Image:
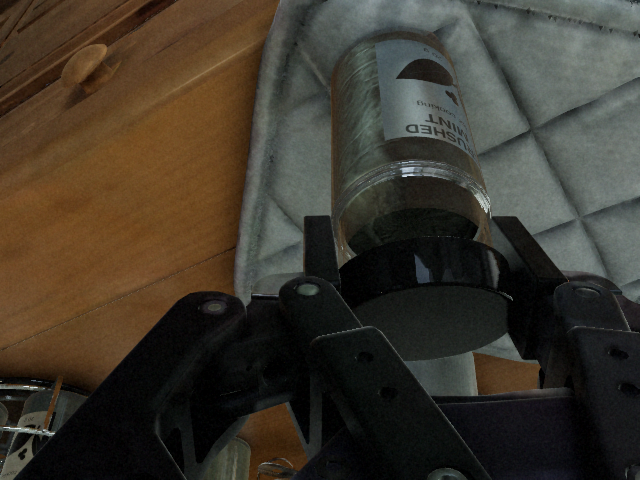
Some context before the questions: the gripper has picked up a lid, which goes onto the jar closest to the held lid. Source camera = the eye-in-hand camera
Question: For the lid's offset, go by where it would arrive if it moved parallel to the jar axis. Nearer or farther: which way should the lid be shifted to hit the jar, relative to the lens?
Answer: Nearer

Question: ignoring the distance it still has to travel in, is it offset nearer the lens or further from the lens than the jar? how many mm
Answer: further from the lens, 0.8 mm

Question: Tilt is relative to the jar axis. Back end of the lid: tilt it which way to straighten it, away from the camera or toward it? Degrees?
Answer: Toward the camera, 11°

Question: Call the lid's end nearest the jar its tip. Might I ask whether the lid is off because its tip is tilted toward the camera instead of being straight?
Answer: Yes

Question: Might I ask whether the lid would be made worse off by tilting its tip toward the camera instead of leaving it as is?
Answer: Yes
